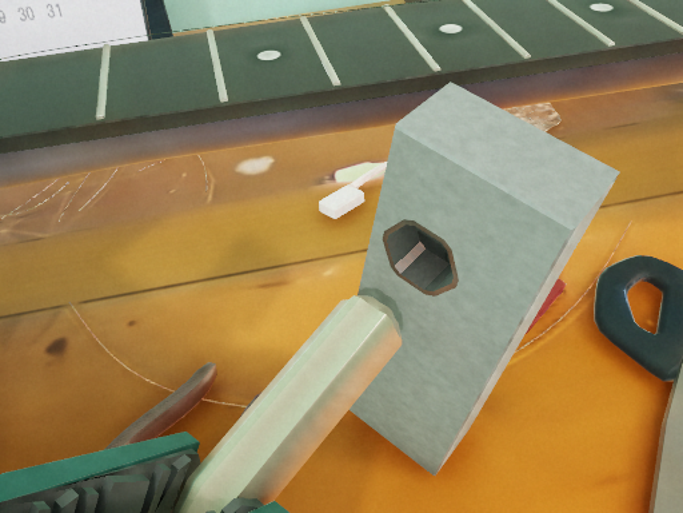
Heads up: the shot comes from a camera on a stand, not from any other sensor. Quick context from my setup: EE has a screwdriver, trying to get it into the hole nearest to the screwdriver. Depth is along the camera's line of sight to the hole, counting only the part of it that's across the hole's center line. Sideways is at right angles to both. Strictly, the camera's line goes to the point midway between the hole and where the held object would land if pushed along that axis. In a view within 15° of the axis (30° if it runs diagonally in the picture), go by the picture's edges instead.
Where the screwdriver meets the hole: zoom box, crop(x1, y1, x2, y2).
crop(80, 103, 490, 513)
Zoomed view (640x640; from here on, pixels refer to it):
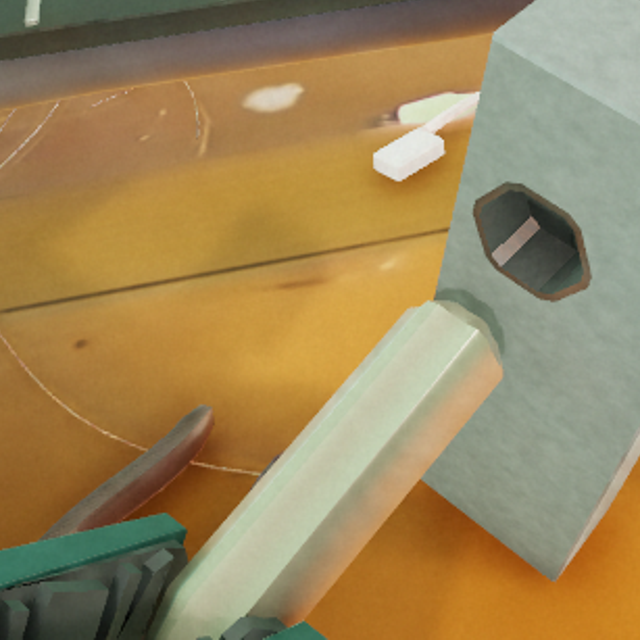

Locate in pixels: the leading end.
(467, 327)

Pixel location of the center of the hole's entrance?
(530, 243)

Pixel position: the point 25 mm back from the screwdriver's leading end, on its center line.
(353, 465)

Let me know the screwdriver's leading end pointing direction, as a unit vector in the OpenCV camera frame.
[0.60, -0.67, 0.44]

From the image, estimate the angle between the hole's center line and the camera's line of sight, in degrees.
51

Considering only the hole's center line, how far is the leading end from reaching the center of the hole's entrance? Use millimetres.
14.9 mm

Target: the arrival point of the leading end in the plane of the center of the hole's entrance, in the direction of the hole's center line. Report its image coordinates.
(527, 265)

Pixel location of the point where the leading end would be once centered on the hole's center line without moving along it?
(469, 304)

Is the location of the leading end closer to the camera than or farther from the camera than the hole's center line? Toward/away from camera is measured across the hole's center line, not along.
Farther

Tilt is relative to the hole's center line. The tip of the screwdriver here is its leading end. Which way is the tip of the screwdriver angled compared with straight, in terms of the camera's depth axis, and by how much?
Toward the camera, 9°

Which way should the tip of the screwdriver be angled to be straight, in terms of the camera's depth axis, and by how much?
Away from the camera, 9°
